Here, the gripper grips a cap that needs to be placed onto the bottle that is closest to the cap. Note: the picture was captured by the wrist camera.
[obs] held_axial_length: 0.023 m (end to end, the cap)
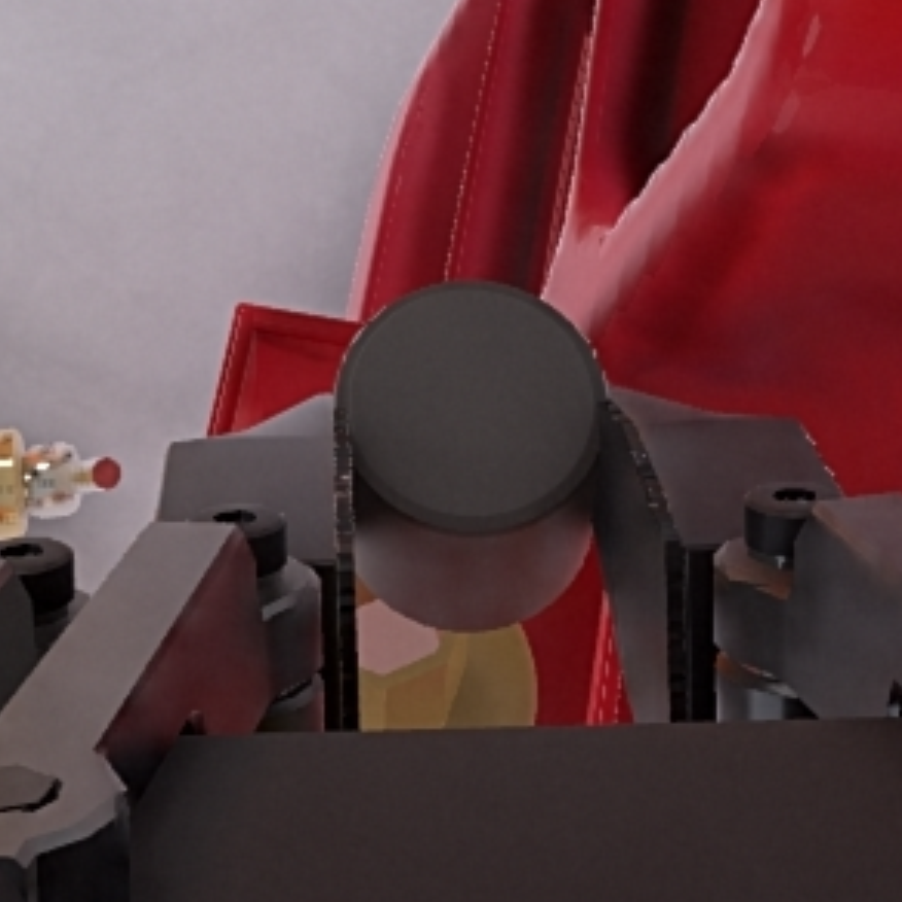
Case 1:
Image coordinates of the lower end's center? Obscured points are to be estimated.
[465, 512]
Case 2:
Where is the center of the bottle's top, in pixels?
[379, 601]
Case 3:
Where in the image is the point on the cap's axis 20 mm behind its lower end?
[470, 415]
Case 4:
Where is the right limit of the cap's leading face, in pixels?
[593, 517]
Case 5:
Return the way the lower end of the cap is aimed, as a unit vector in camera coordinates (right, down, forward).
[0.01, 0.58, 0.82]
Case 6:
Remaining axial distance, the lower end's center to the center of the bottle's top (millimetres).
35 mm
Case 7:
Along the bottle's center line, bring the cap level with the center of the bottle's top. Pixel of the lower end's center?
[455, 649]
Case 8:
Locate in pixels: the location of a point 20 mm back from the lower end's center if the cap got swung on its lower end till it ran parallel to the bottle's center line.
[471, 416]
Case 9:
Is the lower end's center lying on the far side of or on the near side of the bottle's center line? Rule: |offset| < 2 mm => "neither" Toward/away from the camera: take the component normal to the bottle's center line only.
Near side
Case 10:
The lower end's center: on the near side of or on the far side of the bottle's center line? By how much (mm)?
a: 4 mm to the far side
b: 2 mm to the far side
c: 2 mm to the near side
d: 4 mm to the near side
d
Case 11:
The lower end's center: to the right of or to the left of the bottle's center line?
Right
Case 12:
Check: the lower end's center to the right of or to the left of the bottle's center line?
Right
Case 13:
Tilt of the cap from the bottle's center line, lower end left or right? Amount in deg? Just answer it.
Right, 0.2 deg
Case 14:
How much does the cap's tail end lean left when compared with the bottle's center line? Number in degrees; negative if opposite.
+0.2
